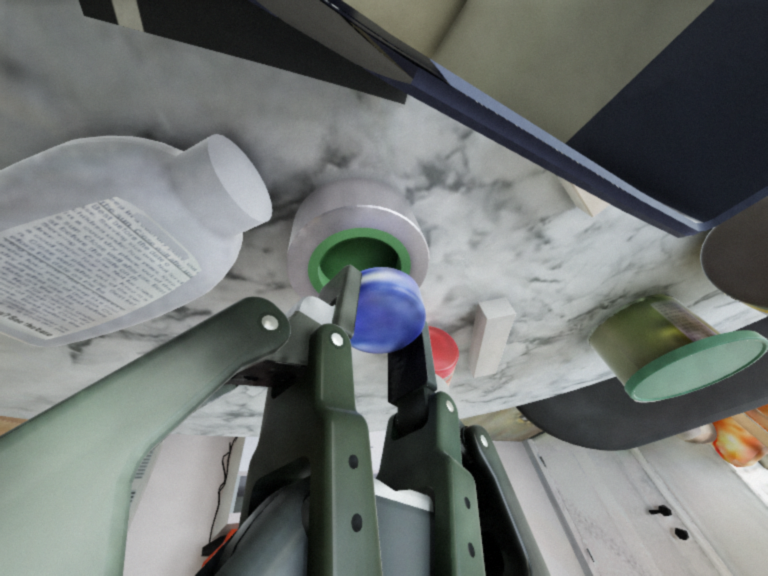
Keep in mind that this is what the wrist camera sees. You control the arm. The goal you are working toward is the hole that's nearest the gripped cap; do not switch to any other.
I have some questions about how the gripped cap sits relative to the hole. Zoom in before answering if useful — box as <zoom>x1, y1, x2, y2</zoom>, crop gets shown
<zoom>300, 180, 470, 350</zoom>
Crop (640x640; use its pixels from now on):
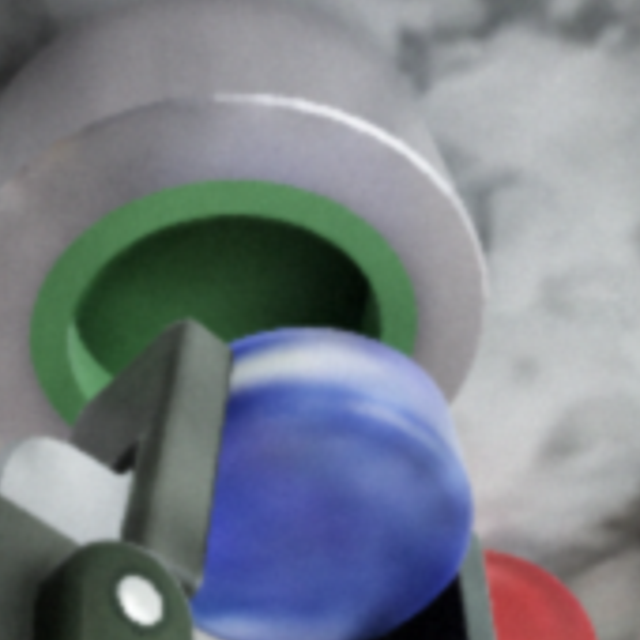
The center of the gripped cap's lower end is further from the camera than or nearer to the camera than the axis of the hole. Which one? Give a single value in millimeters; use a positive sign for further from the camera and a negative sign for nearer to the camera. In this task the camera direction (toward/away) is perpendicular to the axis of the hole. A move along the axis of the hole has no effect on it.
3.4
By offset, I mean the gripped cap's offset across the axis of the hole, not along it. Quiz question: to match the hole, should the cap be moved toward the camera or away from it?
Toward it
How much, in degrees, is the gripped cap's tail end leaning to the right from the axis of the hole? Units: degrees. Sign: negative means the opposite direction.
-4
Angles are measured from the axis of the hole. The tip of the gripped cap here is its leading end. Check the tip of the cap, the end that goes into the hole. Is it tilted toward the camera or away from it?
Away from it
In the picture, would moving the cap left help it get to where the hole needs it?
Yes
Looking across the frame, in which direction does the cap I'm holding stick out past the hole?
To the right.
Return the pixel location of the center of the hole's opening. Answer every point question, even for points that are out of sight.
(228, 346)
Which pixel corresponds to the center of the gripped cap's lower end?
(300, 458)
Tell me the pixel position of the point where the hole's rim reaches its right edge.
(381, 323)
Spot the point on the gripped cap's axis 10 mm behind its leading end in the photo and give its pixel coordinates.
(305, 510)
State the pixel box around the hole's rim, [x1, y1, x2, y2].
[69, 214, 381, 454]
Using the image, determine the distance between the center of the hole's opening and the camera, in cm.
13.8 cm
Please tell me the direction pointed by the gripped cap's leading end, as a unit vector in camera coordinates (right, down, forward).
[-0.06, -0.56, 0.83]
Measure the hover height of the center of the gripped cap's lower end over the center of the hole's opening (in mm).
19.7
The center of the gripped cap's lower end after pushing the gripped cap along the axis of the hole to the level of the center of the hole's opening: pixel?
(281, 357)
